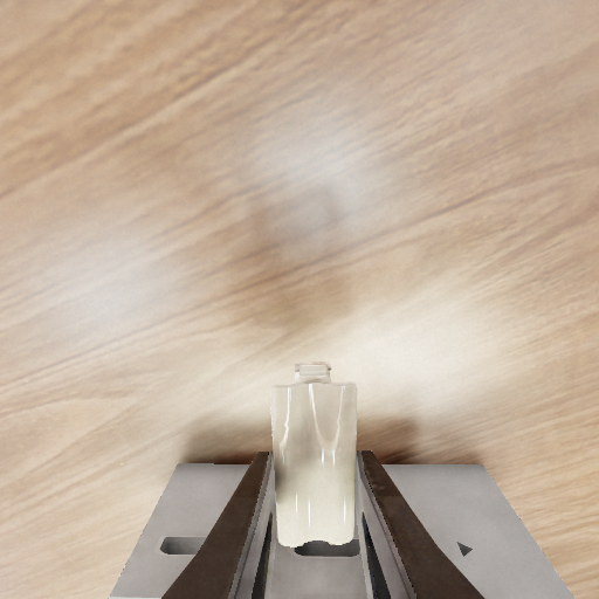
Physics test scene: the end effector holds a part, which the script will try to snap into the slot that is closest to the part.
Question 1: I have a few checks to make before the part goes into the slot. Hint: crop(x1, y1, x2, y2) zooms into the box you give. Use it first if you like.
crop(130, 279, 450, 599)
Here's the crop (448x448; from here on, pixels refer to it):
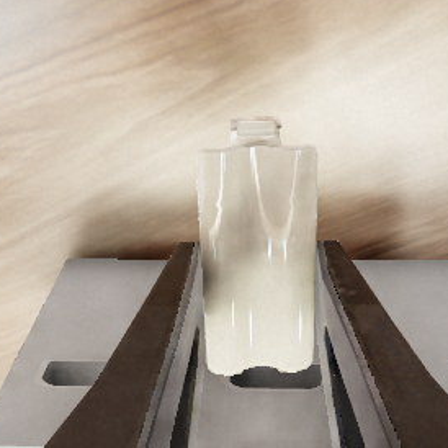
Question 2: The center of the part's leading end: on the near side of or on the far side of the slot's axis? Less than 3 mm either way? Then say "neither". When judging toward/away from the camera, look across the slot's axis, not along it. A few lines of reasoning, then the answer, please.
Leading end at (260, 370), slot at (276, 375)
Gap along the axis ≈ 24.2 mm
Pushed straight in, it lands at (260, 446)
Its miss has a component of 71.1 px to the near side
Scale that way ≈ 4.27 px/mm
Offset = 71.1 / 4.27 = 16.7 mm
=> Near side
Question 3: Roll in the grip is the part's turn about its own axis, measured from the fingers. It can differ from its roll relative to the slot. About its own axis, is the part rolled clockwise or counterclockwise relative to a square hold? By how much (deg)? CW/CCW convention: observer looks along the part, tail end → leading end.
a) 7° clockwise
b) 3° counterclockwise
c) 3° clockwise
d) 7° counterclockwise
b
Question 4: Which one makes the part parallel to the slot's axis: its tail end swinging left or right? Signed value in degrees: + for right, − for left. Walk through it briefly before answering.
Leading end at (260, 370)
50 mm back along its center line: (257, 175)
If it were straight, that would be at (258, 178)
The difference has a component of 0.8 px left
At about 5.12 px/mm, that's 0.8 / 5.12 = 0.2 mm
Its tail end leans asin(0.2 / 50) = 0° that way
=> 0
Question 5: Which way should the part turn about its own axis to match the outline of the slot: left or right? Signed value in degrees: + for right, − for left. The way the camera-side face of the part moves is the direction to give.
-4
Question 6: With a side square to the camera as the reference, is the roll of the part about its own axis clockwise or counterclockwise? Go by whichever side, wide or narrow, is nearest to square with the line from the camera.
Counterclockwise
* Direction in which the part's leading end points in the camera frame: [0.02, 0.97, 0.26]
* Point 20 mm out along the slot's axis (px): (276, 319)
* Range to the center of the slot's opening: 15.5 cm
